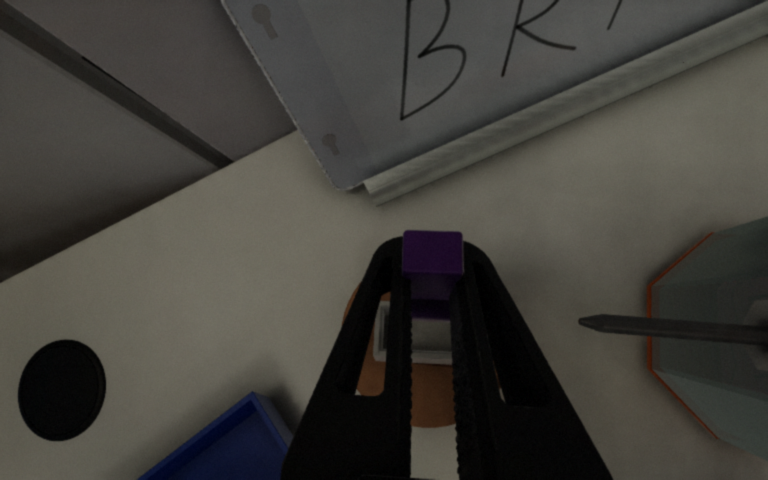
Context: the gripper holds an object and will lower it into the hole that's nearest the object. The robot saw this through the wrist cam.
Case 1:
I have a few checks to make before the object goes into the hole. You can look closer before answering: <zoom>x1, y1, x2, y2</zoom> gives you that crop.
<zoom>240, 100, 620, 480</zoom>
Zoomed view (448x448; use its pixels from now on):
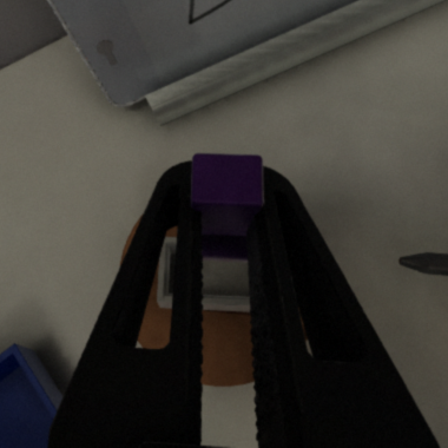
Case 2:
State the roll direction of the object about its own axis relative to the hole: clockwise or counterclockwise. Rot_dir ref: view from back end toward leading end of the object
counterclockwise
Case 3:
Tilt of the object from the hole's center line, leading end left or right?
left
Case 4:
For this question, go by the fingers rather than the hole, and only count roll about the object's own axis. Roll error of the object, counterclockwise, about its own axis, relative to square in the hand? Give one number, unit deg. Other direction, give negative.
0.6
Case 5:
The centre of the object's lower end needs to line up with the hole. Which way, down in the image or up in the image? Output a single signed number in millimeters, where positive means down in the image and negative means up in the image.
0.6
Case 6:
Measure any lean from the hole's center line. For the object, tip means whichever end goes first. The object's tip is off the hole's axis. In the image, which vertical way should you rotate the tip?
Up
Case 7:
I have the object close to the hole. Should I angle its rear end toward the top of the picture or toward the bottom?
Bottom
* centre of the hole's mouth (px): (217, 279)
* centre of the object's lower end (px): (211, 278)
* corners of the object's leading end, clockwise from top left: (162, 247), (262, 250), (262, 312), (159, 308)
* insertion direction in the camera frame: [0.15, 0.16, 0.98]
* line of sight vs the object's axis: 10.6 degrees
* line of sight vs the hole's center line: 4.6 degrees
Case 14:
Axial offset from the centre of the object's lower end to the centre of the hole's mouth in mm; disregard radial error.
Unclear from nearly end-on: about 0 to 10 mm. A look from the side would help.
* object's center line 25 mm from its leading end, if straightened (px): (206, 282)
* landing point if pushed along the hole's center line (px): (212, 278)
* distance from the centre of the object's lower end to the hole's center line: 2.0 mm
